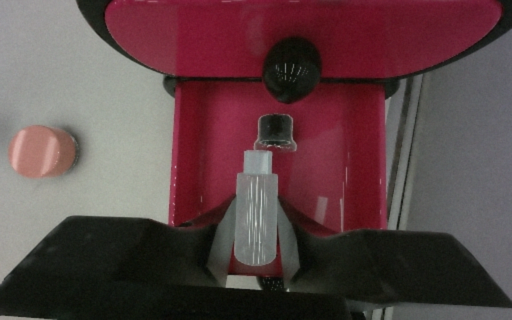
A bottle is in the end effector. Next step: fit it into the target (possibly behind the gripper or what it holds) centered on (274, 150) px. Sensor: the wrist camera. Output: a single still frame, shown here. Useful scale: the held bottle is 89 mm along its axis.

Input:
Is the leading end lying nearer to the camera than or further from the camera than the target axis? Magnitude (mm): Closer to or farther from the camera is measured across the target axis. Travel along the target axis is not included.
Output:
Can't tell exactly from this view: somewhere between 6.0 mm nearer and 22.0 mm further. I'd look again from closer, or from another side.
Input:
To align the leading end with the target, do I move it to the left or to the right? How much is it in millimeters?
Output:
14.8 mm right
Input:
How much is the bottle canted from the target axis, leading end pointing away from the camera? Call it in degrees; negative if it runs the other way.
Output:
0
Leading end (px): [258, 151]
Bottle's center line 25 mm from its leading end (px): [257, 179]
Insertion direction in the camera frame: [0.03, -1.00, 0.06]
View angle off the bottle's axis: 84 deg
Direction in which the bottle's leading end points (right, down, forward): [0.03, -1.00, 0.05]
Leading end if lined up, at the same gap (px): [274, 152]
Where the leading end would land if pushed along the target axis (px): [258, 149]
